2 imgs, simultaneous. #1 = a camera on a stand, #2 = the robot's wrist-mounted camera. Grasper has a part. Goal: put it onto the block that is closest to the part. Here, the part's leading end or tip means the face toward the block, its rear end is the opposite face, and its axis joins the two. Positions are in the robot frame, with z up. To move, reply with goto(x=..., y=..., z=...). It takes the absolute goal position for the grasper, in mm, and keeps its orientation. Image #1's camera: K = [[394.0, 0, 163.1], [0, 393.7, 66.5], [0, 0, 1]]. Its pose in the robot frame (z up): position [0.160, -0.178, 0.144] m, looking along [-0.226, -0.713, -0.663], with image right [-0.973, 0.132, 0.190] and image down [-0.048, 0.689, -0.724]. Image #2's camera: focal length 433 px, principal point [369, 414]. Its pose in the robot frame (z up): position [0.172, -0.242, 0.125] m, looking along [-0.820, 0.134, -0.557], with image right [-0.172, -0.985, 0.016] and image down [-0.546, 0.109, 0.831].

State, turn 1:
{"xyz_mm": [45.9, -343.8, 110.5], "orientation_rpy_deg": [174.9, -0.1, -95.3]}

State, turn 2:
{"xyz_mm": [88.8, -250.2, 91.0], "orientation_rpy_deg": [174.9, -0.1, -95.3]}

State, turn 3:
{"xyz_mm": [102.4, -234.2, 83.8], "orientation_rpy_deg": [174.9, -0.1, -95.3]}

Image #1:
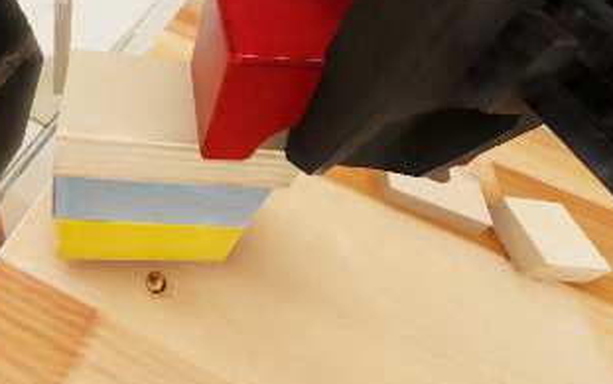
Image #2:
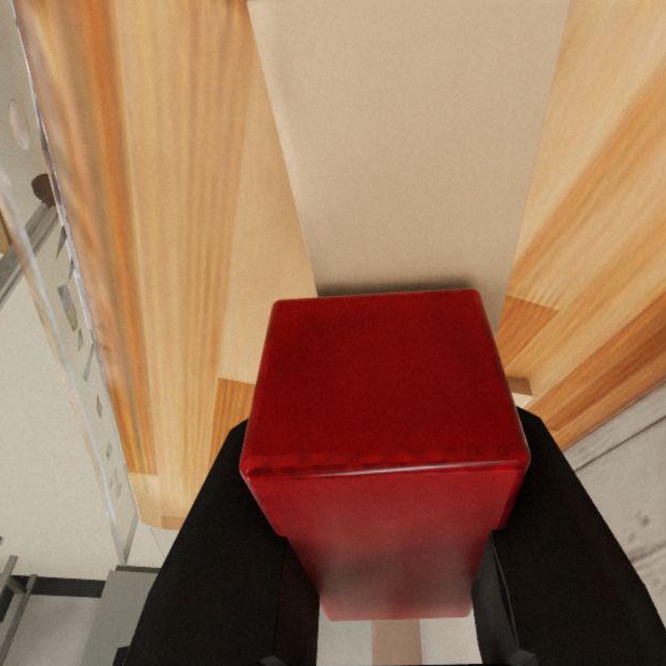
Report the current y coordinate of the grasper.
-234.2 mm
